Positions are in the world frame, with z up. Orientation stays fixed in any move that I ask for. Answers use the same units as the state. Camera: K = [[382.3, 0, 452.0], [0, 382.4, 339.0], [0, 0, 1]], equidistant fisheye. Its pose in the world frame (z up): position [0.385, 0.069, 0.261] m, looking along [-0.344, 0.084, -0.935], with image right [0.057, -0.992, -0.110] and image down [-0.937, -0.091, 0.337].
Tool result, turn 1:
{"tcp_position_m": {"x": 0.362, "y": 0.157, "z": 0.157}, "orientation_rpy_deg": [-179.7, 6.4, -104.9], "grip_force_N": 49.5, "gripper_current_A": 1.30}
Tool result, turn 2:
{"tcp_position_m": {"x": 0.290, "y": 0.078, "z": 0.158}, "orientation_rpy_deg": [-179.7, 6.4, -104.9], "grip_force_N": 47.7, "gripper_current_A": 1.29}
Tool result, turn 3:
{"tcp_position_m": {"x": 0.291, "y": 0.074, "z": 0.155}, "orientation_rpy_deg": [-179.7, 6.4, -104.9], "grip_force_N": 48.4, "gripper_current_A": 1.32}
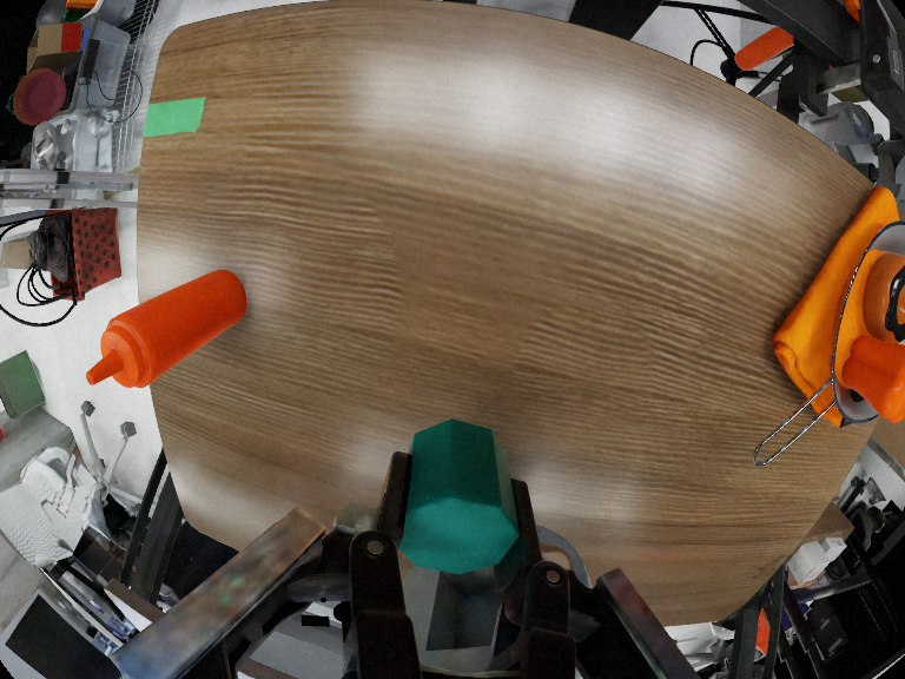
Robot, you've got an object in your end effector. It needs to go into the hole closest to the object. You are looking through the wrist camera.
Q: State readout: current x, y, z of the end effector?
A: {"x": 0.291, "y": 0.074, "z": 0.155}
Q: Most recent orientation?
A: [-179.7, 6.4, -104.9]
